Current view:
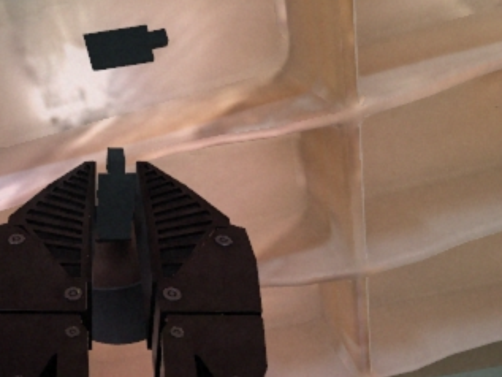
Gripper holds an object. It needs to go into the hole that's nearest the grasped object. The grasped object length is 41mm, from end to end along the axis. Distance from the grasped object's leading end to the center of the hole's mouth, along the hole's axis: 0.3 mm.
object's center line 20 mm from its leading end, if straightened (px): [106, 198]

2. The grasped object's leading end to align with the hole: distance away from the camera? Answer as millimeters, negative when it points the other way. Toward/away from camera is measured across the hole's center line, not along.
0
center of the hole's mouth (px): [113, 240]

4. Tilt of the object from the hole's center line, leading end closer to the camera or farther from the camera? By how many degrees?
1.8° farther
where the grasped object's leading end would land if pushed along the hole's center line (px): [113, 240]
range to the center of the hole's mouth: 19.2 cm
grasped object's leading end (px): [113, 239]
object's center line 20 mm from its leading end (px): [115, 198]

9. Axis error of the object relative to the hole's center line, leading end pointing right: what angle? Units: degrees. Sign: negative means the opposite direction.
-9.7
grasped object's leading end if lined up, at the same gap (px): [113, 239]
